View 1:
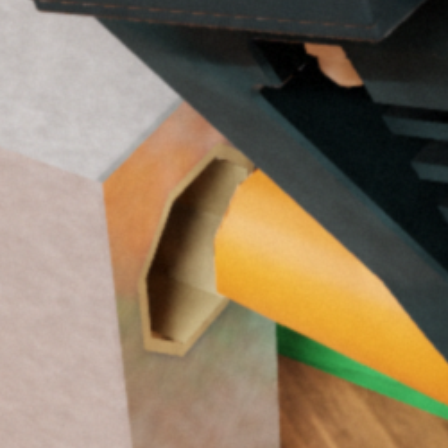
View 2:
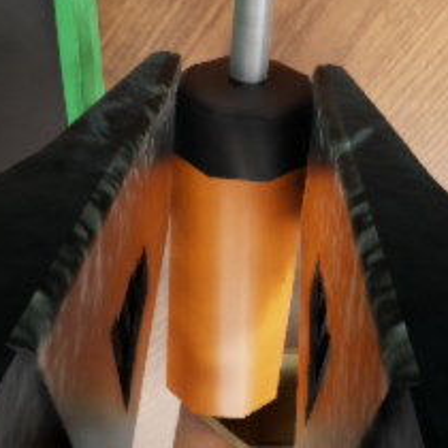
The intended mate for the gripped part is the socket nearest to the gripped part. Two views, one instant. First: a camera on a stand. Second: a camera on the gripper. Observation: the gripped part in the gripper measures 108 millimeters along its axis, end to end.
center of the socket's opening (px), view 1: (199, 251)
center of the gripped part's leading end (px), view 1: (255, 223)
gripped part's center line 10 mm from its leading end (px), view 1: (326, 255)
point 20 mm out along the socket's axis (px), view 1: (356, 308)
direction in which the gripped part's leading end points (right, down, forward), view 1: [-0.75, -0.39, 0.54]
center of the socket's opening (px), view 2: (278, 397)
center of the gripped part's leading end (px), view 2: (222, 381)
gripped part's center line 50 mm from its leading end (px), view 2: (242, 145)
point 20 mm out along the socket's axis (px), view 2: (277, 321)
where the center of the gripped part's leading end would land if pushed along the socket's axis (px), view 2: (222, 387)
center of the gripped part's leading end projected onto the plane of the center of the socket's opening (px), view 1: (243, 219)

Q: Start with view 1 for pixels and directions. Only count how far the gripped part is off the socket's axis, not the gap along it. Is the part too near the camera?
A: No

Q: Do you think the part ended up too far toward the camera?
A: No

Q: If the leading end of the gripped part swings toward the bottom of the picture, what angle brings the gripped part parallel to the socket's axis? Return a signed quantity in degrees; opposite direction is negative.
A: 5

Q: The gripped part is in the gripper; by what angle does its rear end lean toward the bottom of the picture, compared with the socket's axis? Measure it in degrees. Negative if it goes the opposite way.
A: 5

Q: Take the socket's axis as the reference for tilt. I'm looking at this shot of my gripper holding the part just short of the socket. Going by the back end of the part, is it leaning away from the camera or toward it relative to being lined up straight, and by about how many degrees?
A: Toward the camera, 3°

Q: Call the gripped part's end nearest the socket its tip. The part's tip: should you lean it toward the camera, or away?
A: toward

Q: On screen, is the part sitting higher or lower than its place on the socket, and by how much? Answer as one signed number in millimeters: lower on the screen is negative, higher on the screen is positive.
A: +5.3 mm

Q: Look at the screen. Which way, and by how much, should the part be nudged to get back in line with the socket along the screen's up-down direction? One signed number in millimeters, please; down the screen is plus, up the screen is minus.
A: +5.3 mm

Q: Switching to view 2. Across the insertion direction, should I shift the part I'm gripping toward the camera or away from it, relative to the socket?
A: I should shift it toward the camera.

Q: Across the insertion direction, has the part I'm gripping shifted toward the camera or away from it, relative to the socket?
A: It has shifted away from the camera.

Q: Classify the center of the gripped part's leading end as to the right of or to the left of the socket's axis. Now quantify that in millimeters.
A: left, 9.2 mm

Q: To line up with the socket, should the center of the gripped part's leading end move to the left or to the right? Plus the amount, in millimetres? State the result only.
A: right, 9.2 mm
